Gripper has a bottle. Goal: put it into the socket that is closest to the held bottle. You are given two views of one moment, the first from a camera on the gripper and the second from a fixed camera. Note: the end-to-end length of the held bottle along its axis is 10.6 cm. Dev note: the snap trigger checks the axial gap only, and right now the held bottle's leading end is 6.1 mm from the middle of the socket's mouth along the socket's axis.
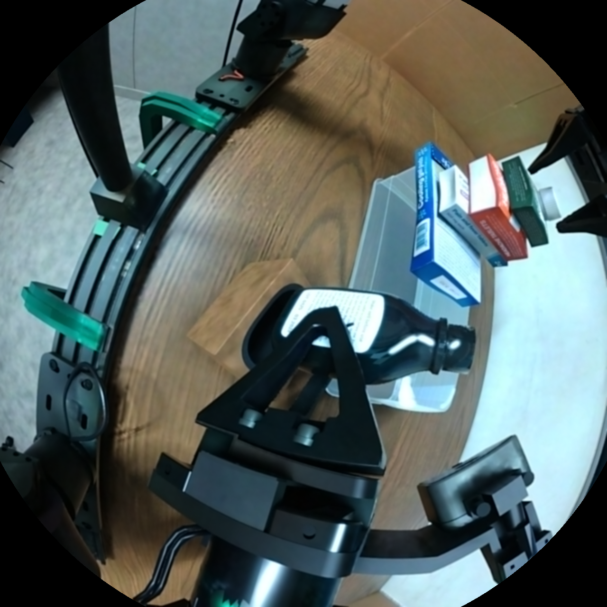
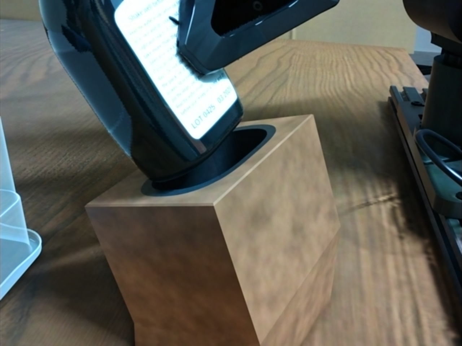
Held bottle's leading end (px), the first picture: (291, 323)
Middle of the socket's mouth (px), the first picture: (281, 329)
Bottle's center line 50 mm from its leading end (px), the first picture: (367, 335)
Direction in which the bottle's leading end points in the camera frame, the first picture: [-0.85, -0.10, 0.51]
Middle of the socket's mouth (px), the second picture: (211, 156)
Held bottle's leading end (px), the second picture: (201, 147)
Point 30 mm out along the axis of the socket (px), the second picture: (188, 83)
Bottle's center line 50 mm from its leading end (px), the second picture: (125, 31)
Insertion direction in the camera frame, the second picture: [0.28, 0.90, 0.34]
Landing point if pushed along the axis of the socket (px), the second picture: (206, 162)
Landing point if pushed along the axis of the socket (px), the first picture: (285, 321)
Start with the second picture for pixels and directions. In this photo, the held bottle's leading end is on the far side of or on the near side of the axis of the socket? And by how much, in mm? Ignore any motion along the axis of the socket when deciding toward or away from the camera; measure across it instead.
Near side, 4.9 mm
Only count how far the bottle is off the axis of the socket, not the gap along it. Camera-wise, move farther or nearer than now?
Farther
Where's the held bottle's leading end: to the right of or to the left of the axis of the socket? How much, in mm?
Left, 2.6 mm
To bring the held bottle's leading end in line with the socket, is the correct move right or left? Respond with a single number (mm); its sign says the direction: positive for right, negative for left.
+2.6
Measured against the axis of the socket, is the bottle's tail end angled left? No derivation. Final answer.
Yes
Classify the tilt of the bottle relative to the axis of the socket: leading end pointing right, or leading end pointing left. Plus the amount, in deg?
Right, 15°
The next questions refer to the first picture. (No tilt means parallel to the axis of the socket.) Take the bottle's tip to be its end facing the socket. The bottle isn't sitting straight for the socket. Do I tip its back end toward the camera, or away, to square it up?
Toward
